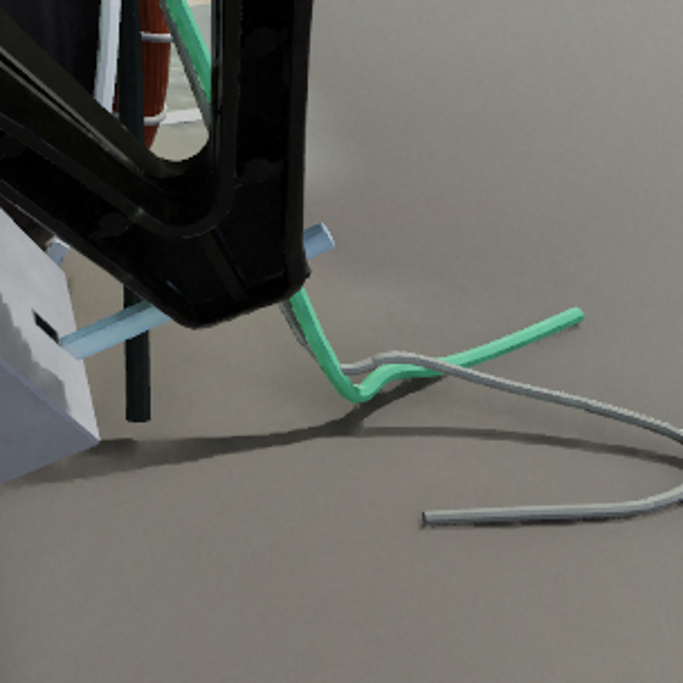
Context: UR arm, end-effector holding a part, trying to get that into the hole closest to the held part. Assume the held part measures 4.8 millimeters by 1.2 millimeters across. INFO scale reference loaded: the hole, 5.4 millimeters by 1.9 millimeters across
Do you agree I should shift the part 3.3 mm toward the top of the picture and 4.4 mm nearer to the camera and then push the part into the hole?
Not yet. That move goes the wrong way. Turn the part 7° clockwise, as seen from its rear end. Move the part 3.3 mm toward the top of the picture and 4.4 mm further from the camera. Then slide it straight in.
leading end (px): [67, 350]
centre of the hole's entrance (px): [46, 328]
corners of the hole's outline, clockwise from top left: [34, 311], [56, 331], [58, 344], [36, 324]
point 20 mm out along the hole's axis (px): [202, 258]
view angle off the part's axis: 72°
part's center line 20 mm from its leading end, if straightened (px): [229, 279]
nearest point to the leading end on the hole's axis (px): [66, 319]
